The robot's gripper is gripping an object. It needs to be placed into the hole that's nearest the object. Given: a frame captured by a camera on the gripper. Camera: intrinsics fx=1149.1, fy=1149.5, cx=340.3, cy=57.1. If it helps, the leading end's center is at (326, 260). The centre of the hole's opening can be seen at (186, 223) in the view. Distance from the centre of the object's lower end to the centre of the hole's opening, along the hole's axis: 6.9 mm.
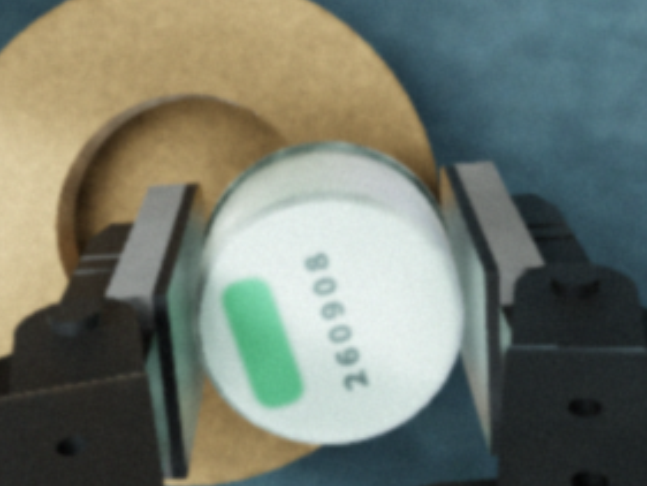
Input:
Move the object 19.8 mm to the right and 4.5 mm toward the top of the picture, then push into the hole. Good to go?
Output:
No. That move goes the wrong way. Tilt the object's tail end 17 degrees toward the top of the picture, pivoting on its leading end. Shift the object 19.8 mm to the left and 4.5 mm toward the top of the picture. Then guide it straight in.
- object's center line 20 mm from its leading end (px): (328, 324)
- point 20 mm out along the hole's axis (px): (168, 232)
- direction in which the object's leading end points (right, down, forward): [-0.02, -0.21, 0.98]
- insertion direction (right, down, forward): [-0.02, 0.09, 1.00]
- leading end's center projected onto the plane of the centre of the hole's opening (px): (326, 255)
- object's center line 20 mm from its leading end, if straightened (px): (328, 274)
